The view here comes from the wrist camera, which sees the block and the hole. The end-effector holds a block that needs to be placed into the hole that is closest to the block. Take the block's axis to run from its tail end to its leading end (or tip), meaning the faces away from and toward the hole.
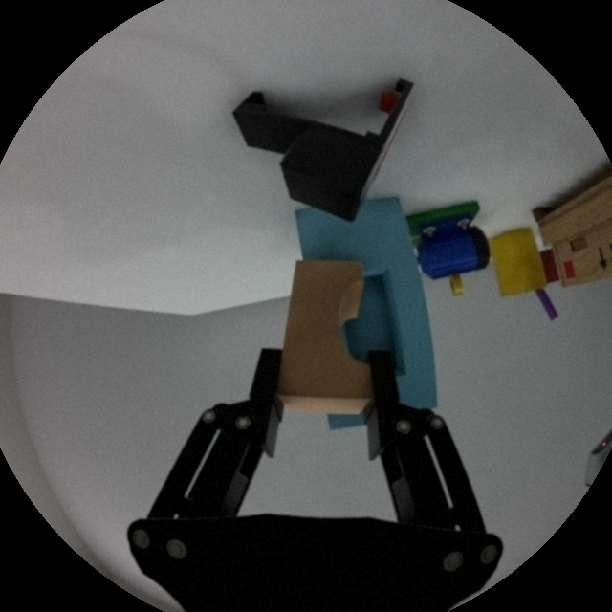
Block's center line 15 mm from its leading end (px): (326, 334)
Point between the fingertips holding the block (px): (324, 367)
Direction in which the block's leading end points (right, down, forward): [0.06, 0.59, 0.81]
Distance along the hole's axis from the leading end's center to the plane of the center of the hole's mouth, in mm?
Unclear from nearly end-on: roughly 6 to 19 mm. A look from the side would settle it.
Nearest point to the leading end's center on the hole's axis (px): (378, 326)
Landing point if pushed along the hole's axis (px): (326, 347)
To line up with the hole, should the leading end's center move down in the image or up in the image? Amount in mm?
10.8 mm up
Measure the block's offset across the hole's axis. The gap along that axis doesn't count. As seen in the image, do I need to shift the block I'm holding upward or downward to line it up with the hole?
upward
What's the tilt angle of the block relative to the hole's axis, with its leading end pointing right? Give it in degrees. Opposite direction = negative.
-1.5
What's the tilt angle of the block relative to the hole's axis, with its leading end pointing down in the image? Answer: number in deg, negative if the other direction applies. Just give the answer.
31.4
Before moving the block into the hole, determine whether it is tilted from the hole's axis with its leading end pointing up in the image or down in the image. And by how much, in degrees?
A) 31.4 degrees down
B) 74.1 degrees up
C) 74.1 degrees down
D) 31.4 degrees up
A
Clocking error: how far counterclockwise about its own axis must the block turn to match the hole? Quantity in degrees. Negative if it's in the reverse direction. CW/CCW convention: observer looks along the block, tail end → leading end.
11.0
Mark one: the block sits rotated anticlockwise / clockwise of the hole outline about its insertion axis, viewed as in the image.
clockwise
